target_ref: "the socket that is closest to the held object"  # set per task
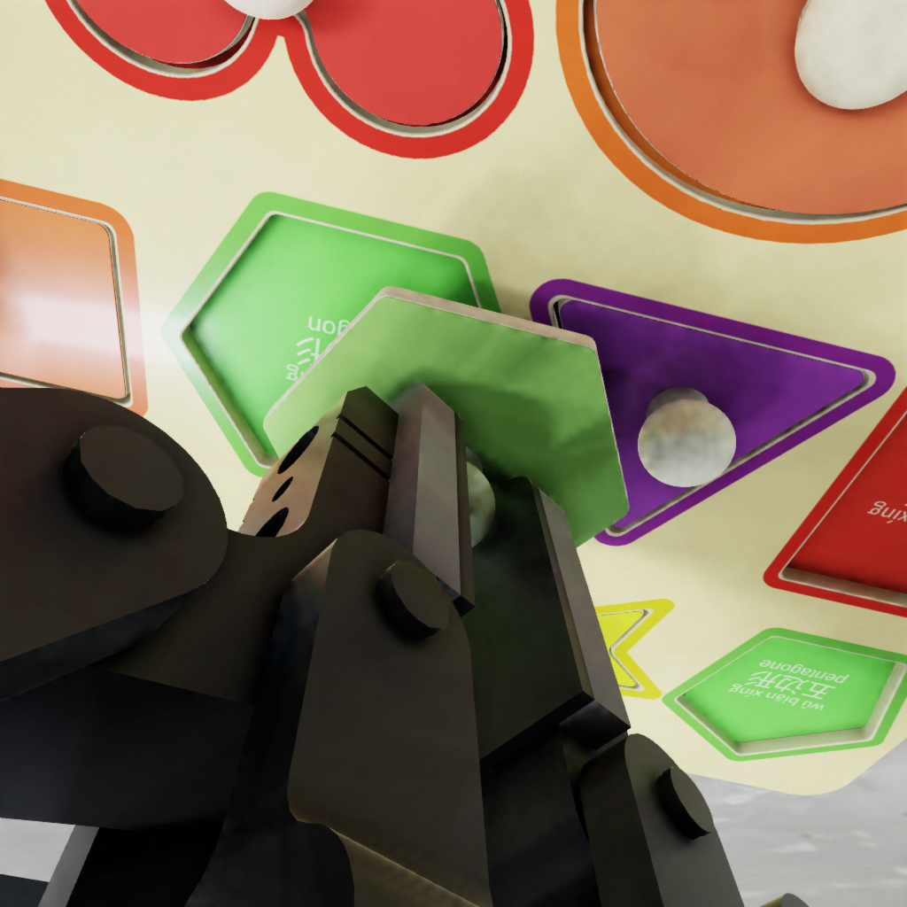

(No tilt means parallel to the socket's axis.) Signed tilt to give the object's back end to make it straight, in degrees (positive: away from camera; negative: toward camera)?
+4°
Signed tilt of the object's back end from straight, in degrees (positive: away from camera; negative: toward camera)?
-4°
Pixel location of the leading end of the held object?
(450, 455)
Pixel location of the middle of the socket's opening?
(349, 375)
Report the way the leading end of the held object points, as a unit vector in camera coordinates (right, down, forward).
[0.09, -0.57, 0.81]
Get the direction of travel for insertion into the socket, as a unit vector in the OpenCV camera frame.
[0.10, -0.63, 0.77]
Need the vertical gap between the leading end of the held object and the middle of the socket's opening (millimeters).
14.8 mm
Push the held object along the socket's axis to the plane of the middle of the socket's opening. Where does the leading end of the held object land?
(460, 394)
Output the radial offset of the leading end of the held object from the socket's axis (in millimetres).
17.2 mm
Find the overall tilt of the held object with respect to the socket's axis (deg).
4°
